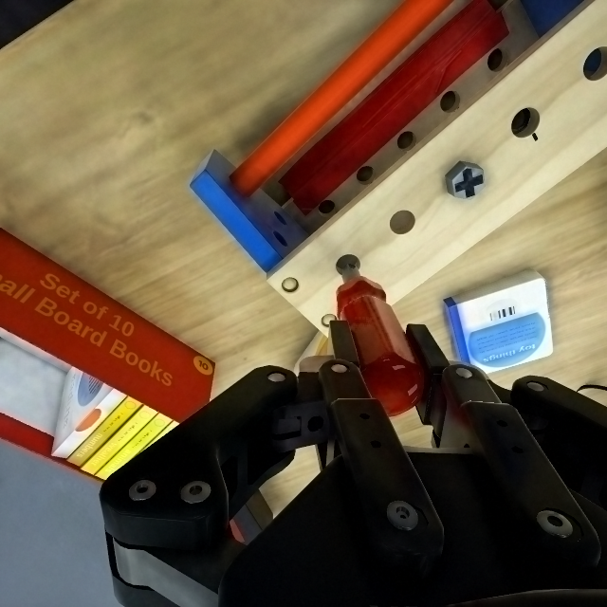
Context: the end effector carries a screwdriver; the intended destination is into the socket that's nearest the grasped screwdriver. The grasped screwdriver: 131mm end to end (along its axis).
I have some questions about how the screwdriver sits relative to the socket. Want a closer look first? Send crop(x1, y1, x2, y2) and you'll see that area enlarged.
crop(280, 220, 380, 320)
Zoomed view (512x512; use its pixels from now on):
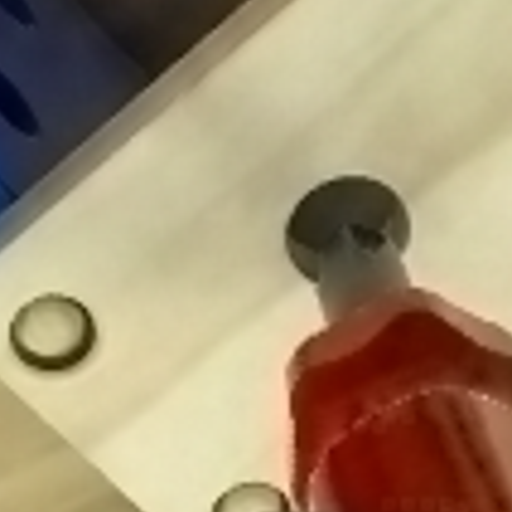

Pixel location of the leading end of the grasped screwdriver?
[347, 240]

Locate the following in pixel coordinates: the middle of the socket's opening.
[348, 233]

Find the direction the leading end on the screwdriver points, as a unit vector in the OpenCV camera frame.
[-0.01, -0.39, 0.92]

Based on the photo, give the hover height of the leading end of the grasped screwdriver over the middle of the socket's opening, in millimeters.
2.4

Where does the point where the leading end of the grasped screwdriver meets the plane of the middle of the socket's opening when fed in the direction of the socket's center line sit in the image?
[344, 231]

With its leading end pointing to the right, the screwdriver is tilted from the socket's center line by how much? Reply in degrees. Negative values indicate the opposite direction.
0

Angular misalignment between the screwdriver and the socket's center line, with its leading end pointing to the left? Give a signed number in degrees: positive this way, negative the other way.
0

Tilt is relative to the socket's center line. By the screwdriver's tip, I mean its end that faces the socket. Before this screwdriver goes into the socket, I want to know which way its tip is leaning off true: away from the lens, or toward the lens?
Away from the lens

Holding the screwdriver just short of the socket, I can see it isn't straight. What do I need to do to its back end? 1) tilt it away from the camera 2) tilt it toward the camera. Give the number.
1
